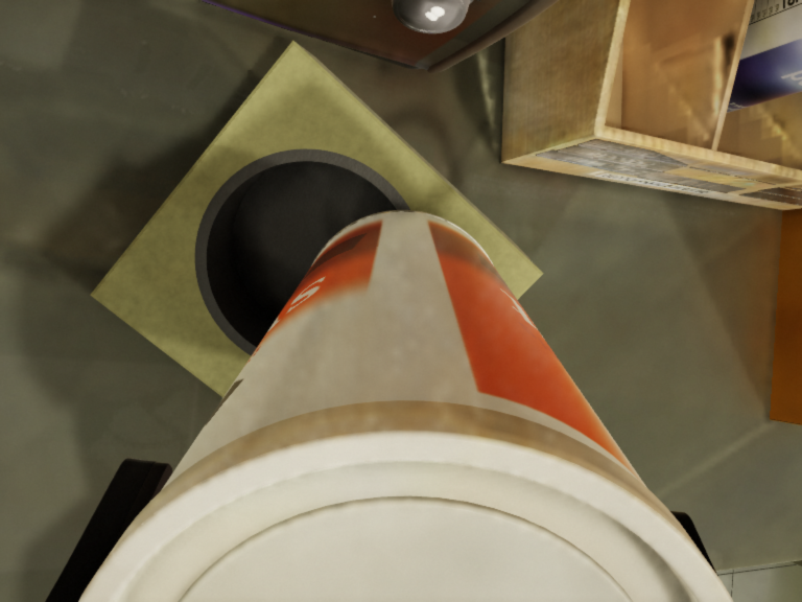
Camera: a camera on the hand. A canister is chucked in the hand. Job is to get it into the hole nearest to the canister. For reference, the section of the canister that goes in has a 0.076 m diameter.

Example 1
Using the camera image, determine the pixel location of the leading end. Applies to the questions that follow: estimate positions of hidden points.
[402, 310]

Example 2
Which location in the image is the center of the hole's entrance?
[310, 267]

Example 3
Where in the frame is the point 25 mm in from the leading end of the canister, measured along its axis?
[402, 329]

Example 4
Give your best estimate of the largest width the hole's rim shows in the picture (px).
210 px

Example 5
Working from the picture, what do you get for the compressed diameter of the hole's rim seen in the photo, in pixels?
200 px

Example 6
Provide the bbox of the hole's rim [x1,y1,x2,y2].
[206, 161, 413, 363]

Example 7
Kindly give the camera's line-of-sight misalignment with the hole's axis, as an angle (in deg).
15 degrees

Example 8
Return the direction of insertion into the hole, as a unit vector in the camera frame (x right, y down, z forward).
[-0.01, -0.28, 0.96]

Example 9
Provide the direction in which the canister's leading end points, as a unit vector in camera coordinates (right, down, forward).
[0.00, -0.26, 0.97]

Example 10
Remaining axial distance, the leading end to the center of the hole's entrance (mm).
2.5 mm

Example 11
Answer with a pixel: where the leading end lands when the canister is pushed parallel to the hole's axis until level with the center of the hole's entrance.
[402, 308]

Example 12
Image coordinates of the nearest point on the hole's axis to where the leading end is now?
[309, 268]

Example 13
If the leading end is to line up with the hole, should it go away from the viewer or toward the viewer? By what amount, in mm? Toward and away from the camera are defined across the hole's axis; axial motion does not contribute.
Toward, 7.5 mm

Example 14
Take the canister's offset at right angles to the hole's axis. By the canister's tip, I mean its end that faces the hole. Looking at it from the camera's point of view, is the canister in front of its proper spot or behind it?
behind

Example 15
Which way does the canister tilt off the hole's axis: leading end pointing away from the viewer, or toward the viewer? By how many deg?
Away, 1 degree

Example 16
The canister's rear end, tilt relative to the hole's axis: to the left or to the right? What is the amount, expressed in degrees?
Left, 1 degree
